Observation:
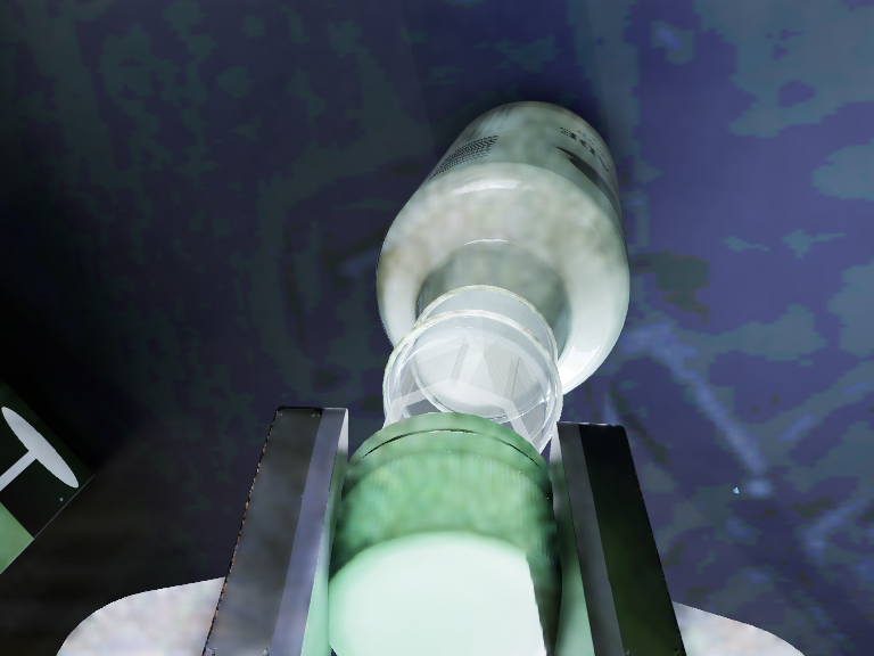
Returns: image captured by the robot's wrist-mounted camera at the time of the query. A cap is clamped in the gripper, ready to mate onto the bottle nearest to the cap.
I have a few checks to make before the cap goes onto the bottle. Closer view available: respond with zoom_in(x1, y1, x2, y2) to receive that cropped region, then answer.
zoom_in(270, 276, 650, 656)
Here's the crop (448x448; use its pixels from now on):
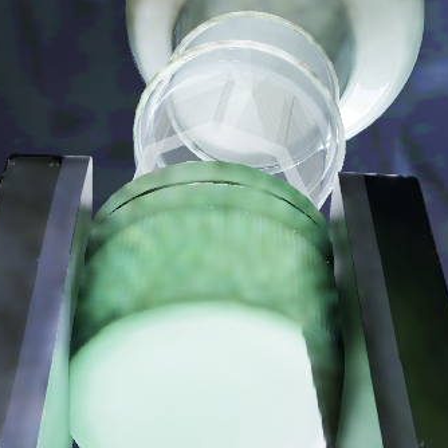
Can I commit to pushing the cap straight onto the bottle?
No. Swing the cap's rear end 9° left and 8° to the near side, pivoting on its leading end. Then guide it straight on.
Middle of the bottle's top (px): (218, 210)
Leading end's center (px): (209, 264)
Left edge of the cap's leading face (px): (83, 242)
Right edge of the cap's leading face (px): (334, 287)
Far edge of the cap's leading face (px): (182, 356)
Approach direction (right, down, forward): [0.15, -0.34, 0.93]
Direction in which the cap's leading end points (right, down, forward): [0.03, -0.49, 0.87]
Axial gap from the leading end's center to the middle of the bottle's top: 10.1 mm
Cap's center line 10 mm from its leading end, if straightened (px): (194, 321)
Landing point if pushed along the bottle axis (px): (222, 216)
